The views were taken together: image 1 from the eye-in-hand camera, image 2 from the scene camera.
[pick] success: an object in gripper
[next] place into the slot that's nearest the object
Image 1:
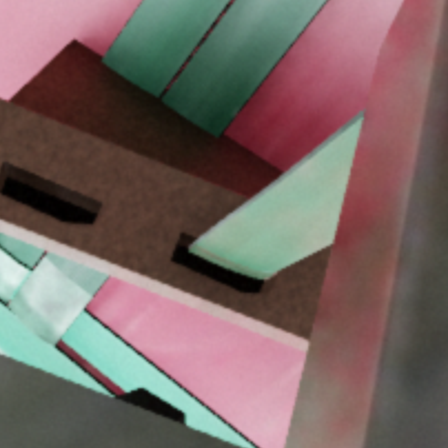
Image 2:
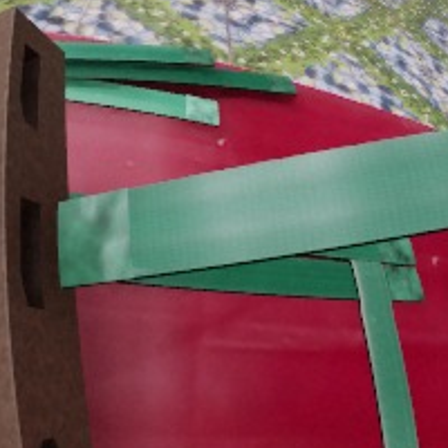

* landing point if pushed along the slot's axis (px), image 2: [31, 251]
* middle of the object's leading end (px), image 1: [225, 264]

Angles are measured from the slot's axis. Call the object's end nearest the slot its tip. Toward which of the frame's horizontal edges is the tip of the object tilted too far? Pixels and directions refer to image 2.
Toward the top edge

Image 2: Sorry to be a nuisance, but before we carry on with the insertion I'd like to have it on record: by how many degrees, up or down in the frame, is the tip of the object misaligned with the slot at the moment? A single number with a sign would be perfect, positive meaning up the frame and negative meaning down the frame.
+3°
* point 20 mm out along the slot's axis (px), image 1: [232, 260]
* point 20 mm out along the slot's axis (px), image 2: [126, 229]
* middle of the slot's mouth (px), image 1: [224, 267]
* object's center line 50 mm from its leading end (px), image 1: [263, 241]
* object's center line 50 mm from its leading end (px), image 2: [354, 193]

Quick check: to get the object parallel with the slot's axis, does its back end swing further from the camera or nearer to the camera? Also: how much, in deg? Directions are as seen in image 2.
nearer, 1 deg
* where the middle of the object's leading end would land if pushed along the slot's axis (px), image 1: [223, 266]

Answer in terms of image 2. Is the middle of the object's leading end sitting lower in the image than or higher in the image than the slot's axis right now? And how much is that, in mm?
higher, 0.2 mm
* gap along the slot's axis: 6.6 mm
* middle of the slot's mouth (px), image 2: [31, 252]
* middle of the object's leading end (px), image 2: [59, 244]
